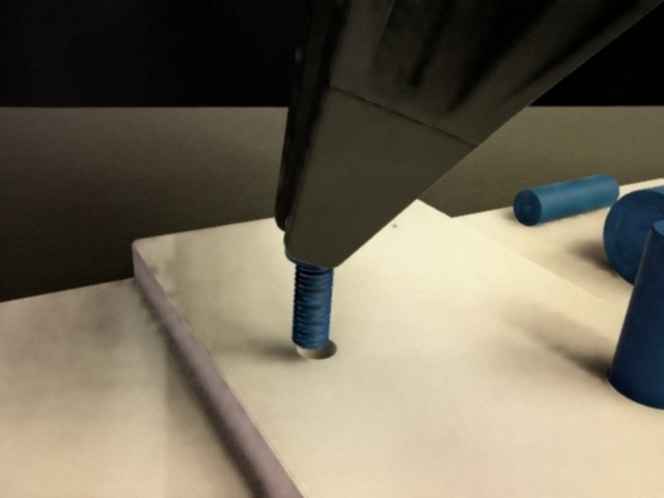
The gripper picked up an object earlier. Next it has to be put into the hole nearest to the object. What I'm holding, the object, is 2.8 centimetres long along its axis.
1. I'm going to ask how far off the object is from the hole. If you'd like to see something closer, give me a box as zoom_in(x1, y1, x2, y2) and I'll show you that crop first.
zoom_in(170, 230, 370, 430)
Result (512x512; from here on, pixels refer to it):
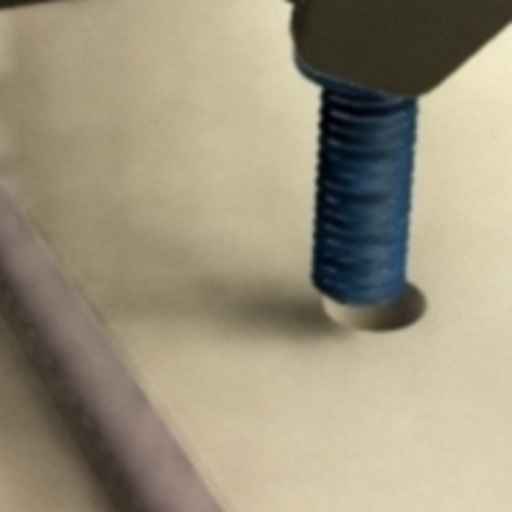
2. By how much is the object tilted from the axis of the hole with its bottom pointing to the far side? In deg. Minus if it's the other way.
-1
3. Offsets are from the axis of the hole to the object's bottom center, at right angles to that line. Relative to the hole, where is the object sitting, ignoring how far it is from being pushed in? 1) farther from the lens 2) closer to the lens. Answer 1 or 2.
2
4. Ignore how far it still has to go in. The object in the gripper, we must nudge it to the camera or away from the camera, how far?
Away from the camera, 4.3 mm.
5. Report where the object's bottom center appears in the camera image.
(357, 283)
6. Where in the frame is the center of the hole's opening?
(374, 301)
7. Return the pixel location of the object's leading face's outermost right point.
(405, 286)
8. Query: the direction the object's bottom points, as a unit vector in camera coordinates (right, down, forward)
[-0.07, 0.91, 0.40]
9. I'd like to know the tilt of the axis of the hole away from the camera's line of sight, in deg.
56°
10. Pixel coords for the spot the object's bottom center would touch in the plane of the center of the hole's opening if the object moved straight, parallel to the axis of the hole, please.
(355, 328)
